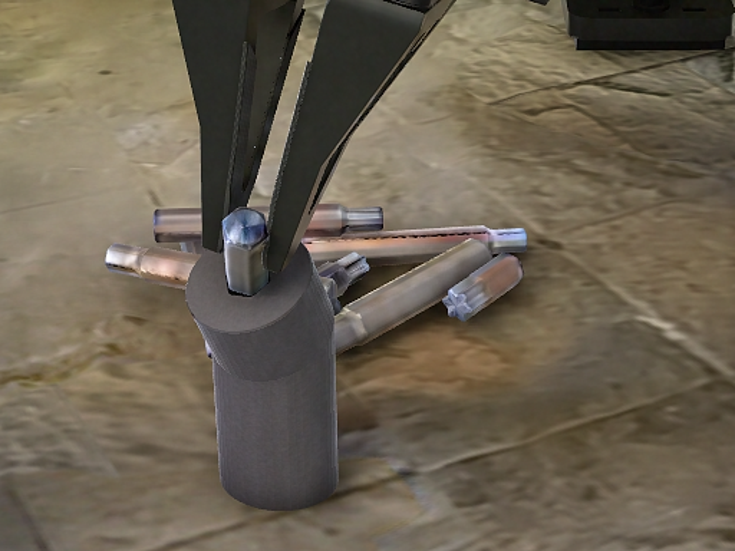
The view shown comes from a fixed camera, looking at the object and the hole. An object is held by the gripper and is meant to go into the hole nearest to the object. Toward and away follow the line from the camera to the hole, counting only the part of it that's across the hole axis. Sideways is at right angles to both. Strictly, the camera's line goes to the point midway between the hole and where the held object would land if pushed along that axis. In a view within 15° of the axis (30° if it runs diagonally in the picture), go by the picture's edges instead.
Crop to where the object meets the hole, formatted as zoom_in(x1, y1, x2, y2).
zoom_in(130, 140, 320, 330)
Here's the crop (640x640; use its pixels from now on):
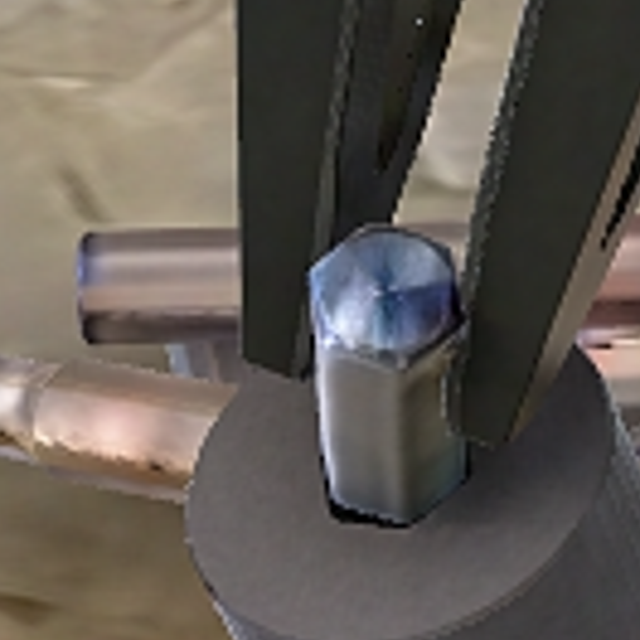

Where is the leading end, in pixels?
(393, 458)

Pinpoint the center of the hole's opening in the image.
(396, 465)

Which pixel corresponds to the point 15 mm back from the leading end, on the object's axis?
(390, 376)

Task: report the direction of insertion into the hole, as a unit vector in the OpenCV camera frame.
[0.24, 0.61, 0.75]

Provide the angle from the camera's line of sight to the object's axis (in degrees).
22 degrees

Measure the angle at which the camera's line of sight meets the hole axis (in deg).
43 degrees

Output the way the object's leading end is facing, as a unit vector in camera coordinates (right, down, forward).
[-0.05, 0.38, 0.92]

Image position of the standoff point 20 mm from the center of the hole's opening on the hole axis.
(312, 292)

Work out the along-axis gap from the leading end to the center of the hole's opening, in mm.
2 mm

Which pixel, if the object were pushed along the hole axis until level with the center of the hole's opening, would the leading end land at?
(401, 473)

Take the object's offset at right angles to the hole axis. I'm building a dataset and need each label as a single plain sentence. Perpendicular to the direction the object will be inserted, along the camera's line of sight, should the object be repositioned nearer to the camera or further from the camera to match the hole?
It should be repositioned further from the camera.

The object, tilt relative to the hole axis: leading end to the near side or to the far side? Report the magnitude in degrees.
Far side, 22 degrees

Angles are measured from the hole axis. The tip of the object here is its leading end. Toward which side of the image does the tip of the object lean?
Left

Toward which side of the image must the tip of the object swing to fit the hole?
Right
